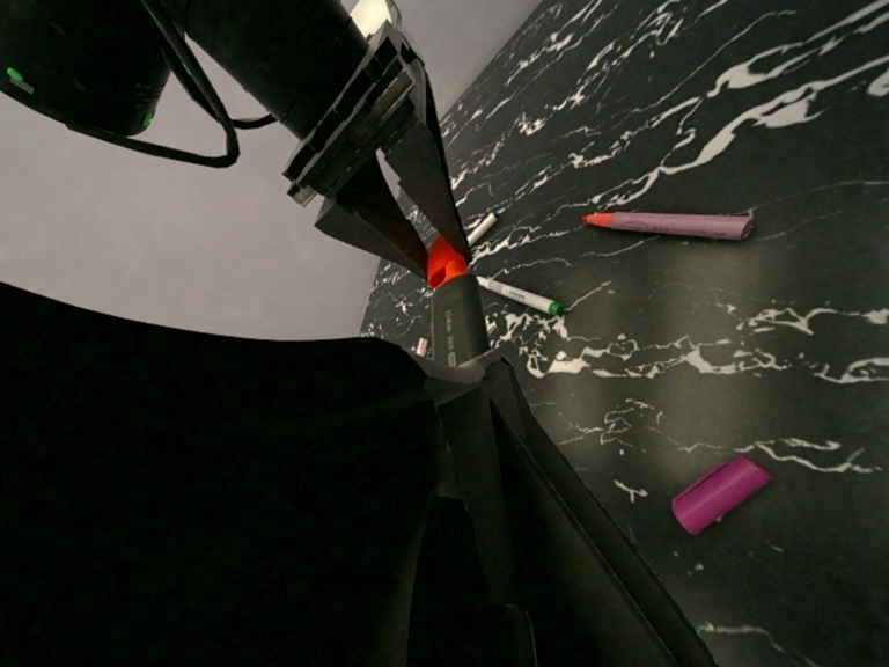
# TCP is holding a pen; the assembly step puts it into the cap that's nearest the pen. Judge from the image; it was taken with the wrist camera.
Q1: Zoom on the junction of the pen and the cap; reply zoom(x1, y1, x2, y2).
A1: zoom(370, 190, 490, 310)
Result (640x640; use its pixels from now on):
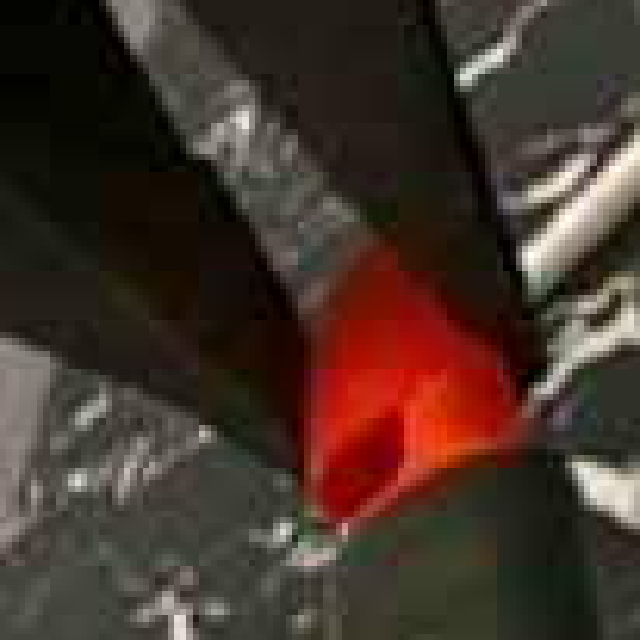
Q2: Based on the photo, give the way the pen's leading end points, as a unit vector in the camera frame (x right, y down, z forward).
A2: [-0.04, -0.75, 0.66]
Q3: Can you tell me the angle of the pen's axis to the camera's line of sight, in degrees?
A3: 34
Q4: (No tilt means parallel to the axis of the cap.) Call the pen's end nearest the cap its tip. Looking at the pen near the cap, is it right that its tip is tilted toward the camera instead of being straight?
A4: No
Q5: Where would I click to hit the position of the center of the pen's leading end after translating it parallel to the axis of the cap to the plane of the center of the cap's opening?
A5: (436, 372)
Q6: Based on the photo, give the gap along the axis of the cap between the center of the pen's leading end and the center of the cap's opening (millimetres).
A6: 1.2
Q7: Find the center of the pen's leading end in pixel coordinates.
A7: (436, 380)
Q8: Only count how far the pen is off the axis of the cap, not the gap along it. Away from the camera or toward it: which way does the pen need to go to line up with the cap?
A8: away
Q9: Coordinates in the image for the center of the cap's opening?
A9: (410, 463)
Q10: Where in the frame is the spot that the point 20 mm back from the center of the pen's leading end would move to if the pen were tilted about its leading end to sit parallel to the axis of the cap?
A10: (450, 512)
